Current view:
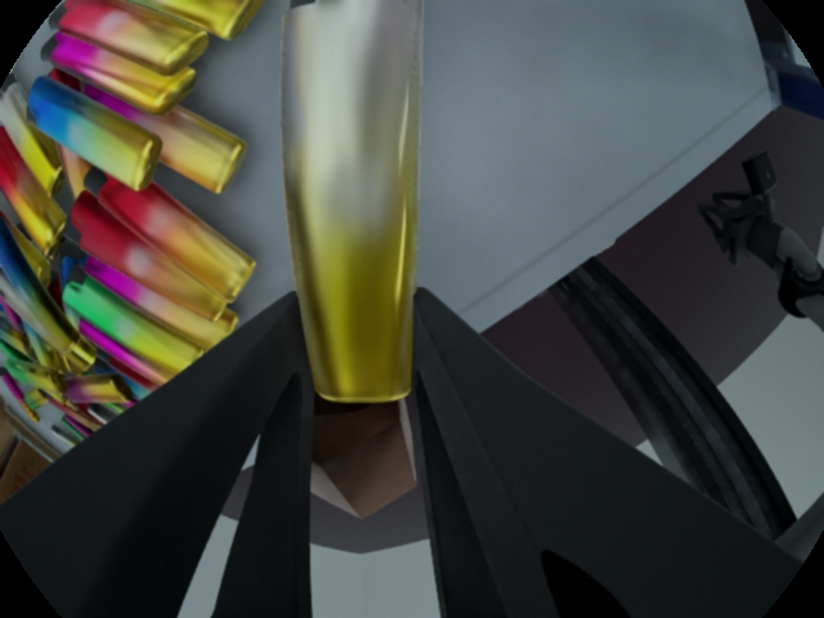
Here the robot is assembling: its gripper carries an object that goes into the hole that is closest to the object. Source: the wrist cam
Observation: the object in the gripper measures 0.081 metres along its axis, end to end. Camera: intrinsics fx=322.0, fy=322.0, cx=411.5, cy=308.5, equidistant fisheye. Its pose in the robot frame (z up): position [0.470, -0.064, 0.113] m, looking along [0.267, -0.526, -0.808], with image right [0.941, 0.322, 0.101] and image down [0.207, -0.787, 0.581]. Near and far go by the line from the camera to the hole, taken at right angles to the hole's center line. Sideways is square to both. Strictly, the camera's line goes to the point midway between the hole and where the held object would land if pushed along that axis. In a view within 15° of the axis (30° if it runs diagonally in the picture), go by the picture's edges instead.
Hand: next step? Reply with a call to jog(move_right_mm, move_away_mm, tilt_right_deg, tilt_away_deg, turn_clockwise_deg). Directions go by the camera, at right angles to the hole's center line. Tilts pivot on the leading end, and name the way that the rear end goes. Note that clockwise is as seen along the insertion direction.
jog(-7.9, 6.0, -9, -4, 0)
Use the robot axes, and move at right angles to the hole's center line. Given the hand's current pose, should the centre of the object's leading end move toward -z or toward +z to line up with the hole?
-z
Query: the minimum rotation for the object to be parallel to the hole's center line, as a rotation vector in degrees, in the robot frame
[6, 3, 8]
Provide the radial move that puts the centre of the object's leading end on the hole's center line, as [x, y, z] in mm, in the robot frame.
[-8.5, -4.0, -3.2]
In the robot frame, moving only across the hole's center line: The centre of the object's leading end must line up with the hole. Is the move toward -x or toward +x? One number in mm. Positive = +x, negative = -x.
-8.5
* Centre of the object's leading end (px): (364, 388)
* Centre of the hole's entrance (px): (328, 393)
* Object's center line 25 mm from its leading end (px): (355, 280)
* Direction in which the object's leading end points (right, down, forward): [-0.02, 0.88, 0.48]
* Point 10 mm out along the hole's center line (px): (315, 364)
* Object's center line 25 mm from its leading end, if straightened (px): (334, 290)
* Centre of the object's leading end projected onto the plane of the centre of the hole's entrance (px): (368, 400)
